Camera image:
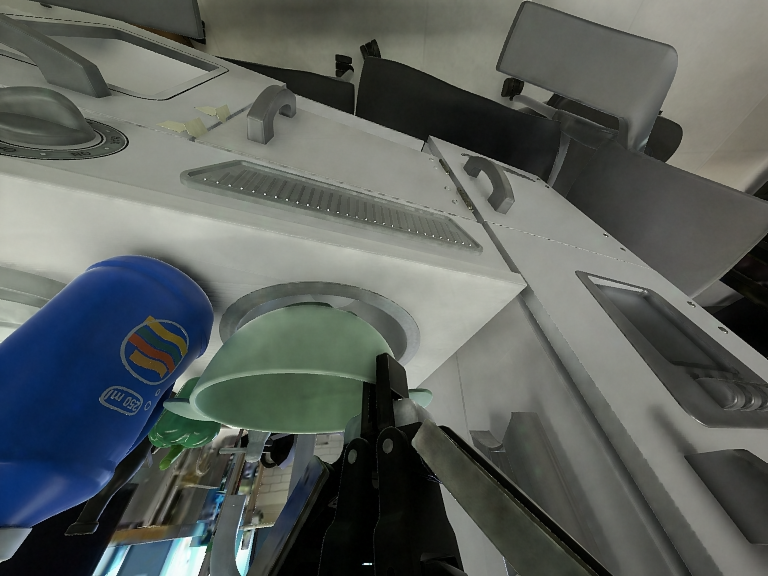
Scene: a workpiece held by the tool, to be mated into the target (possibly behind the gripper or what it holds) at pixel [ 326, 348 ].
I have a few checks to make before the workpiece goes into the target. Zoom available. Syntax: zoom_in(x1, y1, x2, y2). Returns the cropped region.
zoom_in(20, 10, 480, 470)
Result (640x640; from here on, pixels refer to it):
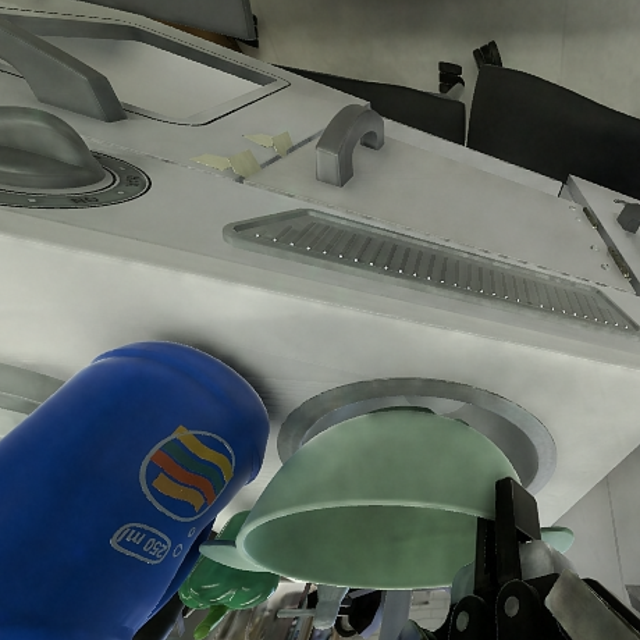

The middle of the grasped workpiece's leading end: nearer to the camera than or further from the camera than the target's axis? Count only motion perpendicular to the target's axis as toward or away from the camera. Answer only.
Nearer

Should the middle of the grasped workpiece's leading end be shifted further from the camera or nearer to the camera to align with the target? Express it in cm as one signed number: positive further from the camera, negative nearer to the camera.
3.10

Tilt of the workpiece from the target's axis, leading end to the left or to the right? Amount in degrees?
Right, 0.3 deg
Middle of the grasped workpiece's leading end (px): [416, 446]
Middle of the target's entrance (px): [425, 470]
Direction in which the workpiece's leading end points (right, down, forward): [-0.05, -0.74, 0.67]
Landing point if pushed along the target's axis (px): [417, 442]
